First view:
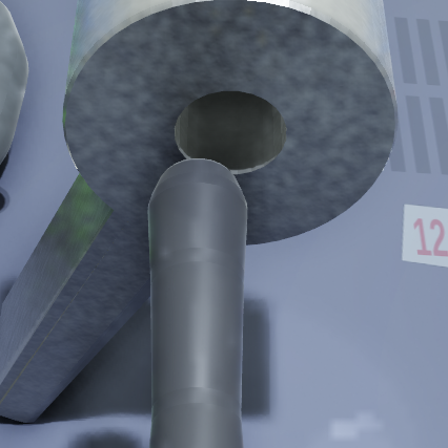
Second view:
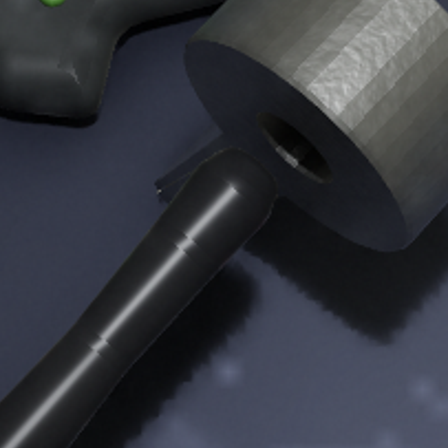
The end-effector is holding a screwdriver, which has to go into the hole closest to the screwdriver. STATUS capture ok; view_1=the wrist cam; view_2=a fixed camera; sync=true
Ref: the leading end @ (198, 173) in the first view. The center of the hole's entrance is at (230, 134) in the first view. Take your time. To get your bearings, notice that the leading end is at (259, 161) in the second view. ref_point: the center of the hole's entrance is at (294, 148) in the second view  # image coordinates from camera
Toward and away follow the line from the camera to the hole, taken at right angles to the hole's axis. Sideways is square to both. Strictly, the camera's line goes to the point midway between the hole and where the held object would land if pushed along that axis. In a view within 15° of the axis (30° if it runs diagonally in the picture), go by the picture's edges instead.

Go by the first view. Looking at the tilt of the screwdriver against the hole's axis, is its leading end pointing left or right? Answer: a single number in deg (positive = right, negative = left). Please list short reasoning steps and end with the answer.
Leading end at (198, 173)
20 mm back along its center line: (196, 350)
If it were straight, that would be at (194, 336)
The difference has a component of 2.4 px right
At about 11.72 px/mm, that's 2.4 / 11.72 = 0.2 mm
Its tail end leans asin(0.2 / 20) = 1° that way, so its leading end points left
Answer: -1
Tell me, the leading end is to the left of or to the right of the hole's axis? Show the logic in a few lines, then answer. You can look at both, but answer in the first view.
Leading end at (198, 173), hole at (230, 134)
Gap along the axis ≈ 2.5 mm
Pushed straight in, it lands at (198, 155)
Its miss has a component of 31.8 px left
Scale that way ≈ 10.42 px/mm
Offset = 31.8 / 10.42 = 3.1 mm
Answer: Left
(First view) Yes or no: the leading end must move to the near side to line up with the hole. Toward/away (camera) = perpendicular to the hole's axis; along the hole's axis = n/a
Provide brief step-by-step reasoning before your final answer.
The first view: leading end at (198, 173), hole at (230, 134)
The second view: leading end at (259, 161), hole at (294, 148)
Let g be the gap along the axis, d the offset away from the first view's camera, and s the offset to the right in the first view
s ≈ -3.0 mm
In the first view it looks 3.8 mm out along the axis: 0.67 g + 0.74 d + 0.01 s = 3.8
In the second view it looks 3.6 mm out along the axis: 0.95 g + 0.28 d - 0.11 s = 3.6
Solving: g = 2.6 mm, d = 2.8 mm
Answer: Yes
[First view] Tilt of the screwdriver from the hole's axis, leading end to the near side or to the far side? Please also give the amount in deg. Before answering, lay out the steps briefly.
If it were straight, the screwdriver would be seen about 44° from end-on
It's seen about 49° from end-on
Its tail end leans 49 - 44 = 5° to the far side, so its leading end points to the near side
Answer: Near side, 5 degrees
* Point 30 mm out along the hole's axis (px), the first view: (230, 387)
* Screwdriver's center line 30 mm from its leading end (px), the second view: (77, 373)
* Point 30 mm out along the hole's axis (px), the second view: (103, 350)
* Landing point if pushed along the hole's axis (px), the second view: (275, 144)
